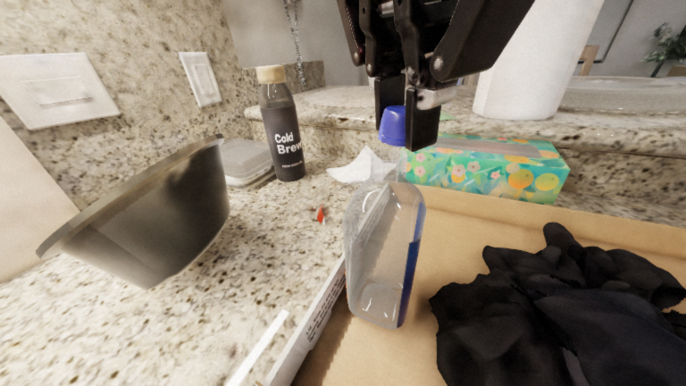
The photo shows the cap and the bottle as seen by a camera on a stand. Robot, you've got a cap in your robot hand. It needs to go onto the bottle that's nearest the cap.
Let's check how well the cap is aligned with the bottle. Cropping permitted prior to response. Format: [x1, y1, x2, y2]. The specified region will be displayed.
[350, 80, 460, 190]
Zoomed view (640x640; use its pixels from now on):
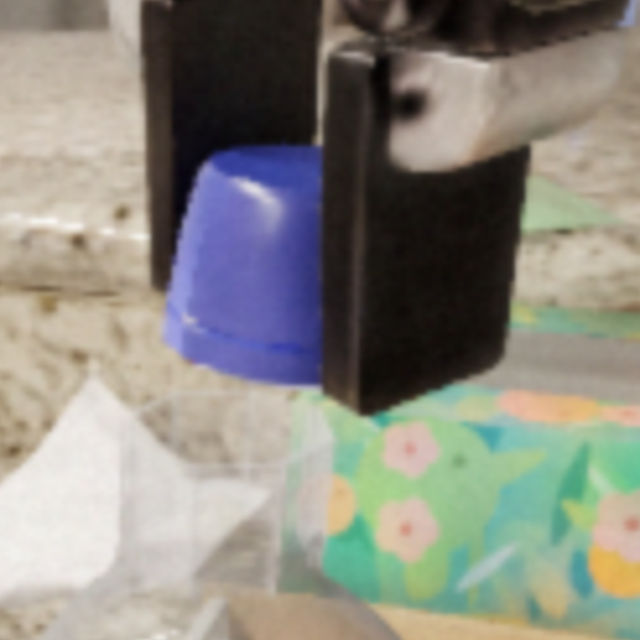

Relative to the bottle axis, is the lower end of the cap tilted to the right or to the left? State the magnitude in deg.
4.6 degrees left

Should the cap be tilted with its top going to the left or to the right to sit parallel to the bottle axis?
left

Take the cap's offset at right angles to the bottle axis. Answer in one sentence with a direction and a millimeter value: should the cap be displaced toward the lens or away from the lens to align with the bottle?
It should be displaced 12.7 mm toward the lens.

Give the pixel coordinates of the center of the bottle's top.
x=224, y=426

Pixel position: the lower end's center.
x=289, y=347

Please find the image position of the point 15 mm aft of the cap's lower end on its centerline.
x=309, y=225

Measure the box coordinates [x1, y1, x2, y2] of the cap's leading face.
[162, 308, 422, 394]

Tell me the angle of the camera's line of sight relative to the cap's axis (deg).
71.4

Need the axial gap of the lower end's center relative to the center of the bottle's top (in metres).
0.0054
